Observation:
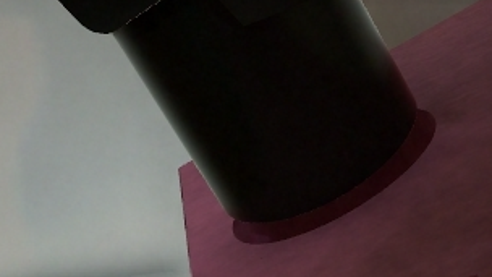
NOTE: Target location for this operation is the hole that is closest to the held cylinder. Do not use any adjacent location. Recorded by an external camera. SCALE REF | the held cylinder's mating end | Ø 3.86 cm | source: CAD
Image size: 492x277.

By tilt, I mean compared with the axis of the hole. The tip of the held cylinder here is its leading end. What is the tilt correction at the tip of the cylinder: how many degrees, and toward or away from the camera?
6.7° toward the camera
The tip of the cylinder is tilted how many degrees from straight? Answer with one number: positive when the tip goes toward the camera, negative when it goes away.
-6.7°
